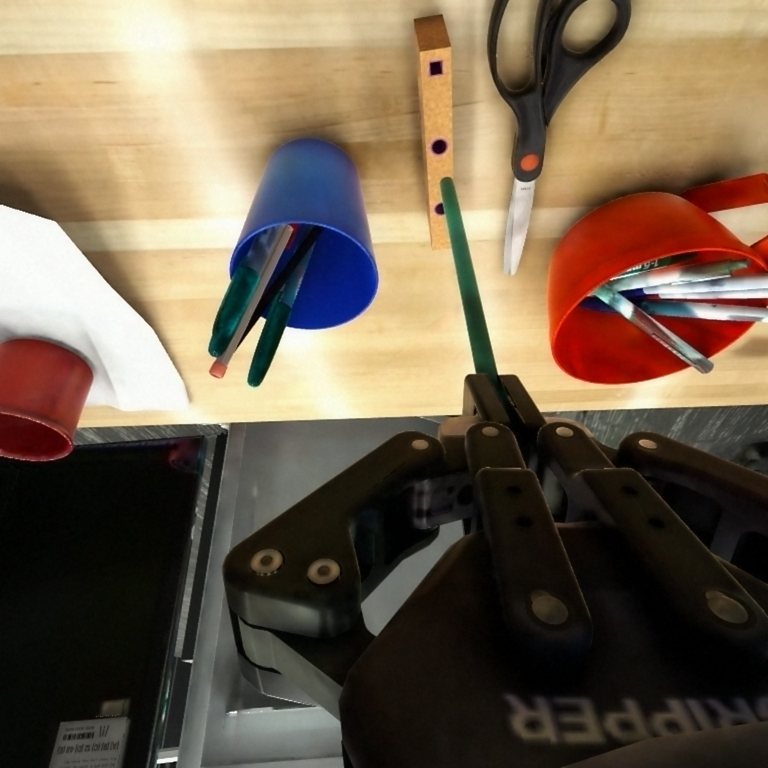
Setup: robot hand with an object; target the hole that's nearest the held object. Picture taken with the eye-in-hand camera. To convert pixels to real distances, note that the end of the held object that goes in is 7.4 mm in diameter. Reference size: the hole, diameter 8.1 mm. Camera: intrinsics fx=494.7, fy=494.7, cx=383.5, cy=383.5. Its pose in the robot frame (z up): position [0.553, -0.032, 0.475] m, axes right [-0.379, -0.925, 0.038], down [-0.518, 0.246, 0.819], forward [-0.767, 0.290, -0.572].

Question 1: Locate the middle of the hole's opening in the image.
(439, 147)
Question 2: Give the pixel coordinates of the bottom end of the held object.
(446, 182)
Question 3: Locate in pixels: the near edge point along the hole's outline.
(438, 140)
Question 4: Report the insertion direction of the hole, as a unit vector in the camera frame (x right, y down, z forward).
[-0.04, -0.82, 0.57]
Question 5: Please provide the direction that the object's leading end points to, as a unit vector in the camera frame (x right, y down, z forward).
[-0.03, -0.78, 0.63]
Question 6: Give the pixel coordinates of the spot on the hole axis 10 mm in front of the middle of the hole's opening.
(441, 157)
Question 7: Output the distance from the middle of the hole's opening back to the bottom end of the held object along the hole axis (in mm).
37 mm
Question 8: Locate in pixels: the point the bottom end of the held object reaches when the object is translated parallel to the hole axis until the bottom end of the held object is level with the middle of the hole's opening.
(438, 142)
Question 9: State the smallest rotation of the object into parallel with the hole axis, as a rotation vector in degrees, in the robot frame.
[-1, -4, 0]
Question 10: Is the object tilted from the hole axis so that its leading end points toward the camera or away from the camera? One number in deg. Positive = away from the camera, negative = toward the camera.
4
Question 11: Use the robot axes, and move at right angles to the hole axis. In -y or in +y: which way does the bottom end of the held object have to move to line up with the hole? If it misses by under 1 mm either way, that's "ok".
ok
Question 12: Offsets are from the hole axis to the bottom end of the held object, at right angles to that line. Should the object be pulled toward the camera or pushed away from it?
pushed
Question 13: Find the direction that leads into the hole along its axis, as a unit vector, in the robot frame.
[0.00, 0.00, -1.00]
